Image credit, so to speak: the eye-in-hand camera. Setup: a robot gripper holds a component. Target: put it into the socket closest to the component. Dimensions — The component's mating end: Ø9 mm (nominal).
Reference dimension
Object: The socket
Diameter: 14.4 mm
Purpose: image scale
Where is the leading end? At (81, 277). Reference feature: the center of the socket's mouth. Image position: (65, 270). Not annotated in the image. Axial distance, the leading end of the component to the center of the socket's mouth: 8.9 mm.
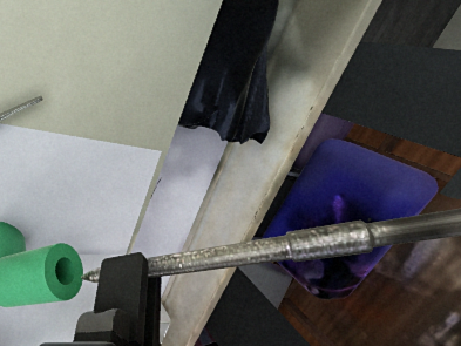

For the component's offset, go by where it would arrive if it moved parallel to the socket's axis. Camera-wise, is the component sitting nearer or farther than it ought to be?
farther
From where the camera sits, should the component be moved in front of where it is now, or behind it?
in front
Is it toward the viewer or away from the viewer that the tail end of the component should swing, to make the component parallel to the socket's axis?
toward
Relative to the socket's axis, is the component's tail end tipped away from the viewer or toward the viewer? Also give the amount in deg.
5° away
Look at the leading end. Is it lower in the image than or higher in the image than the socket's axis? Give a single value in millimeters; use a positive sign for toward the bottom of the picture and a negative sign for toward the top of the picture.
4.8
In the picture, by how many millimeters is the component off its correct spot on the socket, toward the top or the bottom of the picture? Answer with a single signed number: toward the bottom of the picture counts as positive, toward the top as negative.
+4.8 mm
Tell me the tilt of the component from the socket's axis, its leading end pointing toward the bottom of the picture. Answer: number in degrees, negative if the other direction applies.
-1
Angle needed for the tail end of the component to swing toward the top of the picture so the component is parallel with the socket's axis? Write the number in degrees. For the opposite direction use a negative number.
1
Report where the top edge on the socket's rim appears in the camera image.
(63, 257)
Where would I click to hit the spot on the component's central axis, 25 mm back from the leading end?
(124, 271)
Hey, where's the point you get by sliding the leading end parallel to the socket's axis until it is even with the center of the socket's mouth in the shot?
(68, 279)
